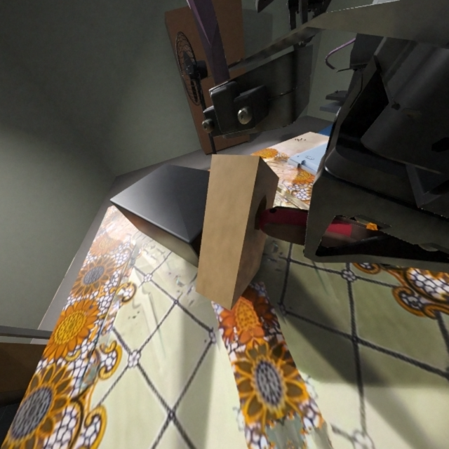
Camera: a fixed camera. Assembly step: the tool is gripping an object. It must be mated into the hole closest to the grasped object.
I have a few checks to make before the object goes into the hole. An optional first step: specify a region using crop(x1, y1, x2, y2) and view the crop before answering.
crop(220, 160, 380, 320)
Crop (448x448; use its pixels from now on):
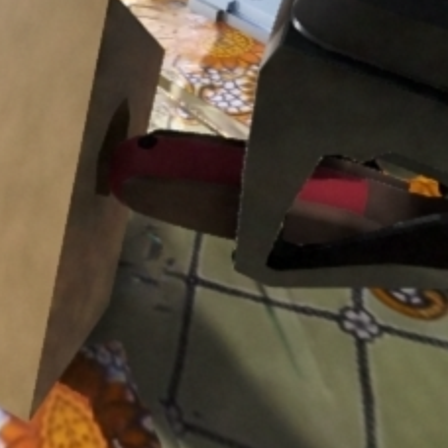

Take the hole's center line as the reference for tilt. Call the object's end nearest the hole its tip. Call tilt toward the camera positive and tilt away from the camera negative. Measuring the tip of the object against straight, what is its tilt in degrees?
-6°

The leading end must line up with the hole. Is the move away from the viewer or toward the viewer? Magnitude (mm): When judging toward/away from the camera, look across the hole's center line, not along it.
Unclear from this view: somewhere between 8 mm toward and 4 mm away. A closer look or another angle would help.

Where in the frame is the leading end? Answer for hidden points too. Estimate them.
[115, 167]

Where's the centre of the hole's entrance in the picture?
[113, 151]

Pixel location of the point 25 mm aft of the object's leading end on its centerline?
[195, 183]

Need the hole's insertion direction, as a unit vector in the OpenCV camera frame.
[-0.87, -0.23, 0.44]

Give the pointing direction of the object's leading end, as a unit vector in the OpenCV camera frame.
[-0.82, -0.21, 0.53]

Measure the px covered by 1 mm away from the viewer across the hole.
0.7

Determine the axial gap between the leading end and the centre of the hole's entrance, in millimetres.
2 mm

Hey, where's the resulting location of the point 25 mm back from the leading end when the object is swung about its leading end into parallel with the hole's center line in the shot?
[195, 185]

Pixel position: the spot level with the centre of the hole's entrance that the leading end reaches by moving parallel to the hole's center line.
[110, 166]
